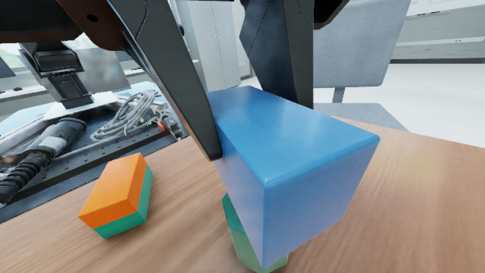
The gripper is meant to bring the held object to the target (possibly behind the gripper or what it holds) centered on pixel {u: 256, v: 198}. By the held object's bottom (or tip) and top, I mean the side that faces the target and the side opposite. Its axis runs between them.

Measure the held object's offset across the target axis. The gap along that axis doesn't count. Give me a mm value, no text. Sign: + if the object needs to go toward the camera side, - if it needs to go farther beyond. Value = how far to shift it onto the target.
-3
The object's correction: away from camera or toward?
Away from the camera.
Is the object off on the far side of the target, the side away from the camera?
No
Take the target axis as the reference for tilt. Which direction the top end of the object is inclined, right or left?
It is inclined to the right.
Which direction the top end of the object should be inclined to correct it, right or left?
It should be inclined to the left.
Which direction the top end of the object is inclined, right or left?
It is inclined to the right.
